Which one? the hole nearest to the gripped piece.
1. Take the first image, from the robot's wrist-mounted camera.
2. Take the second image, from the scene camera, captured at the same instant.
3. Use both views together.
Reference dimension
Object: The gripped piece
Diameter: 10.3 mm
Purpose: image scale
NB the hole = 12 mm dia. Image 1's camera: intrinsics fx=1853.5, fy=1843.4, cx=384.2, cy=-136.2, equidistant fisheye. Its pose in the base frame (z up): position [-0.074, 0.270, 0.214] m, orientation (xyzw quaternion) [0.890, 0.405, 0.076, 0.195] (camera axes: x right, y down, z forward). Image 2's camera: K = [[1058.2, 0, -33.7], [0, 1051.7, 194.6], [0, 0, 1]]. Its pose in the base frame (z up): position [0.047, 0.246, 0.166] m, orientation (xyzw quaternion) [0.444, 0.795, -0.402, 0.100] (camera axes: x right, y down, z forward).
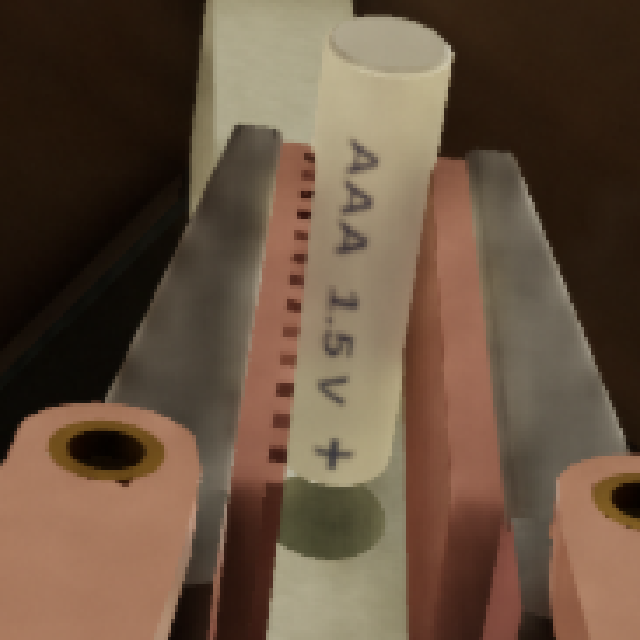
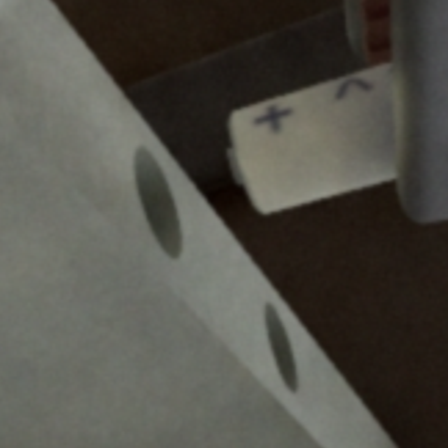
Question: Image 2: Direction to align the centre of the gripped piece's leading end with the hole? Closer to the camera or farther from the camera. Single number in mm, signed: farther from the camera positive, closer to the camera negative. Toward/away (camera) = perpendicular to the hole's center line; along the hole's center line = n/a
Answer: 1.1
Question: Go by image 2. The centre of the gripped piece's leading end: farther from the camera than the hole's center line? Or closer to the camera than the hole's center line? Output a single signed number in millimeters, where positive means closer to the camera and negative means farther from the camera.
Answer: 1.1
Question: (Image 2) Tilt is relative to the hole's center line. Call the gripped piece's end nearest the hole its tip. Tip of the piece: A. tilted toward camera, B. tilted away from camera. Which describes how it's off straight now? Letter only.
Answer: A
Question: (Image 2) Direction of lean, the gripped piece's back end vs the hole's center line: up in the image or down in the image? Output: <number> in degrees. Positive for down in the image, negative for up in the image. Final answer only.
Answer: 1
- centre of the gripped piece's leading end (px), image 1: (331,463)
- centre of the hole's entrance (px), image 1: (323,515)
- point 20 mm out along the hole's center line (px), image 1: (349,359)
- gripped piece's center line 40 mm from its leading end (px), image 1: (383,86)
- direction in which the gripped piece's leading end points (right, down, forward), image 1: [-0.12, 0.93, 0.35]
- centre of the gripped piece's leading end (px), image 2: (233,167)
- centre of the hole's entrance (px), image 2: (158,202)
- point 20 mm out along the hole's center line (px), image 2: (358,139)
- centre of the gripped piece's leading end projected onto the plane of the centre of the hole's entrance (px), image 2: (152,193)
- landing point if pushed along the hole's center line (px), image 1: (321,525)
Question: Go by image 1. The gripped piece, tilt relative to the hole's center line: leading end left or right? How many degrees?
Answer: right, 1 deg
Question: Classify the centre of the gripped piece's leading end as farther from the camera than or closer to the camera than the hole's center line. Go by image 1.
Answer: closer
